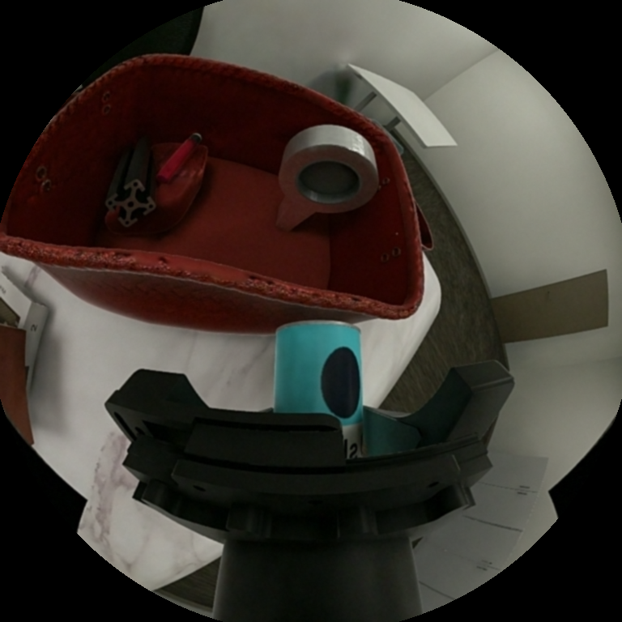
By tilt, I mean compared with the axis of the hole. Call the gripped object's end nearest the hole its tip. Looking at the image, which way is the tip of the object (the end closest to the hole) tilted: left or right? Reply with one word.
left
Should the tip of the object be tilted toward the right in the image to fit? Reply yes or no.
yes
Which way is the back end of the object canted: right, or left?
It's canted right.
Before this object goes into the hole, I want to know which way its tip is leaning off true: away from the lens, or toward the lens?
Away from the lens
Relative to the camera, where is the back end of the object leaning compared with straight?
Toward the camera
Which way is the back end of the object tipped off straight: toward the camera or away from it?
The back end is tipped toward the camera.
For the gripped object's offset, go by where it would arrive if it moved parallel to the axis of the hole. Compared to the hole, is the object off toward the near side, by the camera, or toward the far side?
Toward the near side, 7.3 mm.
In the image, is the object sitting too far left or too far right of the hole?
Left
